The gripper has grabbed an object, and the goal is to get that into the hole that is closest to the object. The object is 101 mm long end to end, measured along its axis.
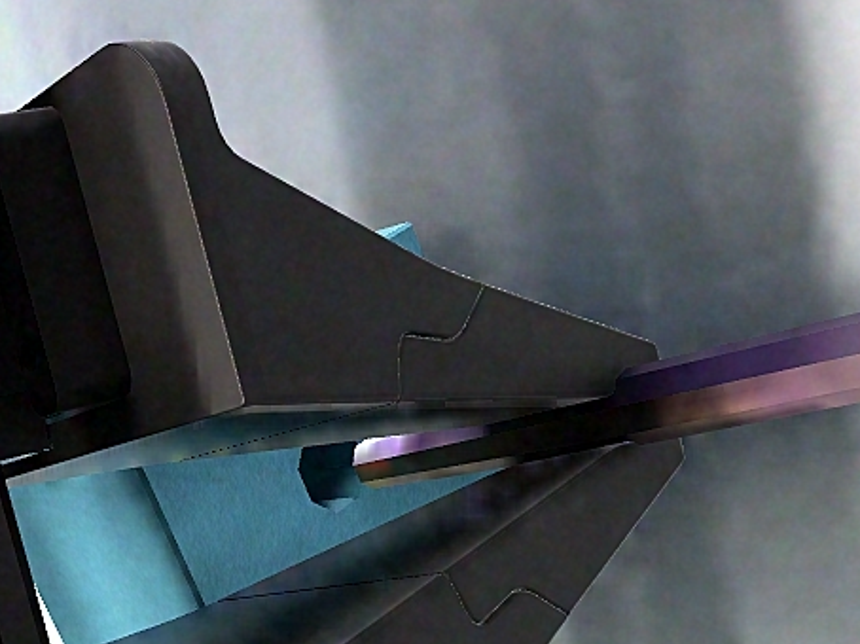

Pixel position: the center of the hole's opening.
[332, 466]
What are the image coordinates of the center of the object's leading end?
[370, 463]
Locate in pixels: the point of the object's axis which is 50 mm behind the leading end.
[734, 385]
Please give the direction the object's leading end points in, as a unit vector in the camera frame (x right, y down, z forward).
[-0.63, 0.09, 0.77]
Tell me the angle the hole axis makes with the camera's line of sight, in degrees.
43.2 degrees
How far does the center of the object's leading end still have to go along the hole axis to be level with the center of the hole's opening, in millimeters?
6.8 mm
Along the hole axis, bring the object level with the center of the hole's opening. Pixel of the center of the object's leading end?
[331, 468]
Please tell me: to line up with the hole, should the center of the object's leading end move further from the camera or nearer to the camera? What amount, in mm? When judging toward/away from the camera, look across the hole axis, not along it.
further, 0.2 mm
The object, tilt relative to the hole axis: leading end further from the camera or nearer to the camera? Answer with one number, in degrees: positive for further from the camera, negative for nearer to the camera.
-1.1
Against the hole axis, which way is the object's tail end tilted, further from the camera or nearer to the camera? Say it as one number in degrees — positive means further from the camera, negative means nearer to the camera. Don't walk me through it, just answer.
+1.1
